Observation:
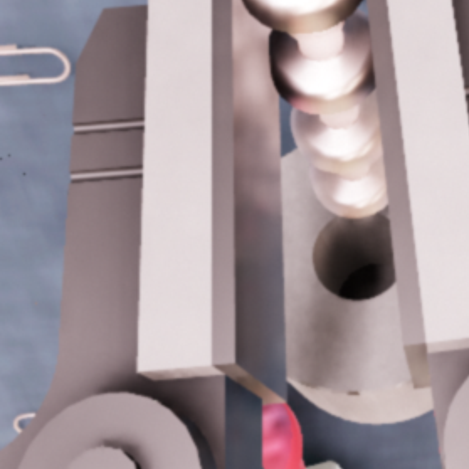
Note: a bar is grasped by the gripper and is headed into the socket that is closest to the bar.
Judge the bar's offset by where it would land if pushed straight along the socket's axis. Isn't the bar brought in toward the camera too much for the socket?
No

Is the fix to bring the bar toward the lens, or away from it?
Toward the lens, 2 mm.

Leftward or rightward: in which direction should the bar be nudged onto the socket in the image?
Leftward

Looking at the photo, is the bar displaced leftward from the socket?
No

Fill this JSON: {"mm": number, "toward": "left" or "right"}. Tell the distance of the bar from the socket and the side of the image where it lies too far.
{"mm": 3, "toward": "right"}
